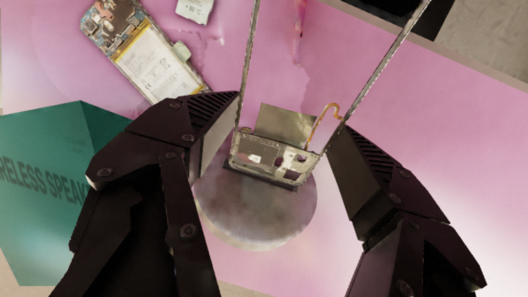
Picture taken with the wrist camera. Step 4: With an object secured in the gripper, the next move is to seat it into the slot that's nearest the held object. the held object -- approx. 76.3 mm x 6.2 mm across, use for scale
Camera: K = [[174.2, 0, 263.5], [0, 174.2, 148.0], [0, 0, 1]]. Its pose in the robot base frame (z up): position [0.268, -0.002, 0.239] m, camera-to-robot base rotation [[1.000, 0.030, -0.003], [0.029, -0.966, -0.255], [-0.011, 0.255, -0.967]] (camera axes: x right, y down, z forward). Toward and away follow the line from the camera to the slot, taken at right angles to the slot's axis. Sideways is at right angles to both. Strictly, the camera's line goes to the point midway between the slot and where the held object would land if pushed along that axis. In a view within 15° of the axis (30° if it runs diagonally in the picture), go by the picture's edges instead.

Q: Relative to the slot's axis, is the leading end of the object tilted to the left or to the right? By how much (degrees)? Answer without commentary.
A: right, 4 degrees
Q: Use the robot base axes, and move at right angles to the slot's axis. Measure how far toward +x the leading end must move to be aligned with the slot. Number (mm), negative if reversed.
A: -3.6
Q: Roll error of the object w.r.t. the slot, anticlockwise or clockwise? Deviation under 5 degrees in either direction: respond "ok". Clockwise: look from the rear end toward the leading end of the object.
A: ok
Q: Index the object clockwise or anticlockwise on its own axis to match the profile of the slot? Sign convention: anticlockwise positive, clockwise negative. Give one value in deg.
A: -1
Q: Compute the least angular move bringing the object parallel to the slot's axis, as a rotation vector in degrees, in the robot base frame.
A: [4, 1, -3]
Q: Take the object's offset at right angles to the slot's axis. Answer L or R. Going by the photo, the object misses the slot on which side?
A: R
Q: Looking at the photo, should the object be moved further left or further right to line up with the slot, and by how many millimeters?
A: Further left, 3.9 mm
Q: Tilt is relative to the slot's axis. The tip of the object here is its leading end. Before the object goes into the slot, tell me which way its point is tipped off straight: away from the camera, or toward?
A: Toward
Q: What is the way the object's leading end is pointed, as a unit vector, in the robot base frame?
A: [-0.22, -0.85, -0.47]
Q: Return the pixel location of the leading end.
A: (264, 175)
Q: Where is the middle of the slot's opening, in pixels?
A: (260, 175)
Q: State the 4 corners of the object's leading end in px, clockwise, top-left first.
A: (233, 164), (296, 182), (296, 187), (231, 169)
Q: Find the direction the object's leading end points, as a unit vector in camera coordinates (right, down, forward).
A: [-0.24, 0.70, 0.68]
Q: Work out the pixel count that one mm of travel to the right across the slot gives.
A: 1.0
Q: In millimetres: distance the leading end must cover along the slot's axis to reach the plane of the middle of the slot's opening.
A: 2.7 mm
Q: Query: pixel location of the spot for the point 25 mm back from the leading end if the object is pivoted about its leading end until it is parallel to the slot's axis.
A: (272, 161)
